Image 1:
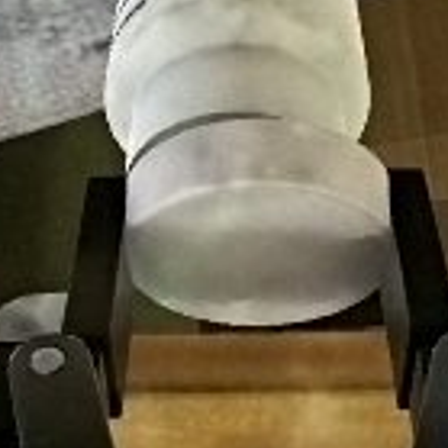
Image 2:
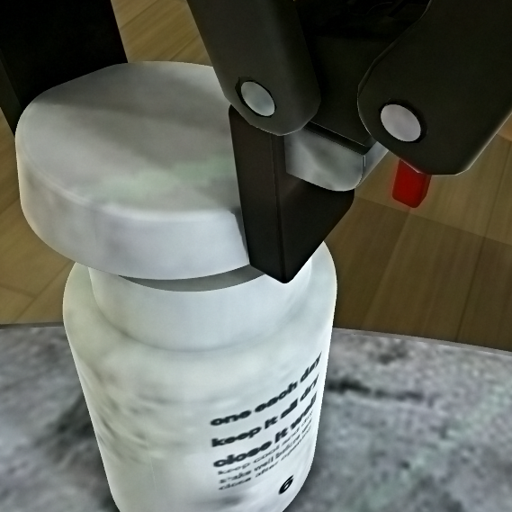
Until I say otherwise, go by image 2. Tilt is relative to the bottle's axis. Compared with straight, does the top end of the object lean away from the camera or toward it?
away
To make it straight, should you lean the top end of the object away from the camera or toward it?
toward
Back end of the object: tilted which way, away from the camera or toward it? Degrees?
Away from the camera, 5.2°
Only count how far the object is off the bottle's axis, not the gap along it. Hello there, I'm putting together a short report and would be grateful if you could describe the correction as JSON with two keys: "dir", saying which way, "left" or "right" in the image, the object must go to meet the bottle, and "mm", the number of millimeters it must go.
{"dir": "right", "mm": 4}
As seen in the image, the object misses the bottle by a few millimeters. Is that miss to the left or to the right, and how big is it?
To the left, 4 mm
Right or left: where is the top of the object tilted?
right
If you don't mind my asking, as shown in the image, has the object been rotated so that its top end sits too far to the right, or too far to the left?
Its top end sits 5.6° too far to the right.
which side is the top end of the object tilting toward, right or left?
right
